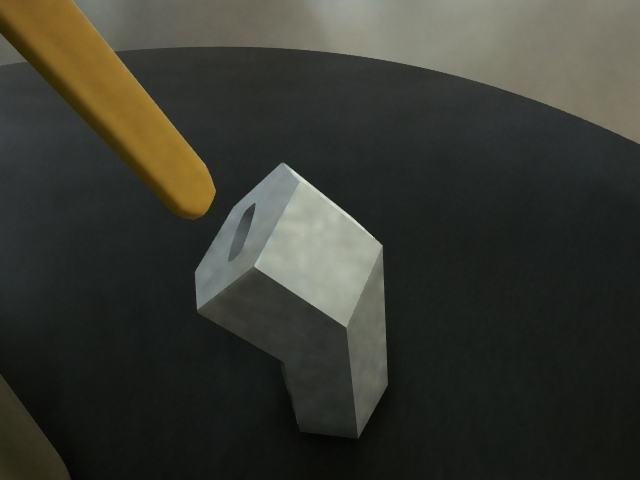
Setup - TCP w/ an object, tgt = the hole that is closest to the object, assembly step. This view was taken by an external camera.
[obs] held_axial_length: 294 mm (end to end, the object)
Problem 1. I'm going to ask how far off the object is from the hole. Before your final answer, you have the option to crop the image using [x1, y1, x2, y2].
[0, 0, 360, 360]
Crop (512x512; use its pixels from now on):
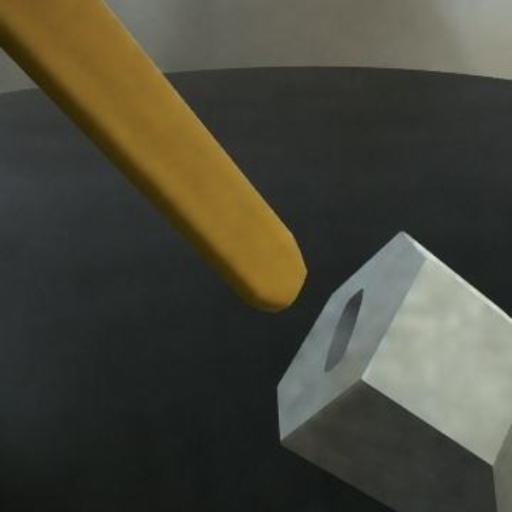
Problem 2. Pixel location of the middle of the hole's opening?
(344, 329)
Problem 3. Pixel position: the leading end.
(291, 290)
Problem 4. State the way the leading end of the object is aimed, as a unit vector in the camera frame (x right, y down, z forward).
[0.51, 0.66, 0.54]
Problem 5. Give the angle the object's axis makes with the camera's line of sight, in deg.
69 degrees
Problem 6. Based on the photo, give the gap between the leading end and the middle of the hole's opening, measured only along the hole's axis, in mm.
12.7 mm
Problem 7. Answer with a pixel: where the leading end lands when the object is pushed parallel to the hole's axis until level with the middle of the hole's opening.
(345, 327)
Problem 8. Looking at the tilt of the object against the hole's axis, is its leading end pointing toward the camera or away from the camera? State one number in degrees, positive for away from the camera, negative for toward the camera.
10
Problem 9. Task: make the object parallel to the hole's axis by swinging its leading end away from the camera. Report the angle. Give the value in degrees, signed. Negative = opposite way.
-10
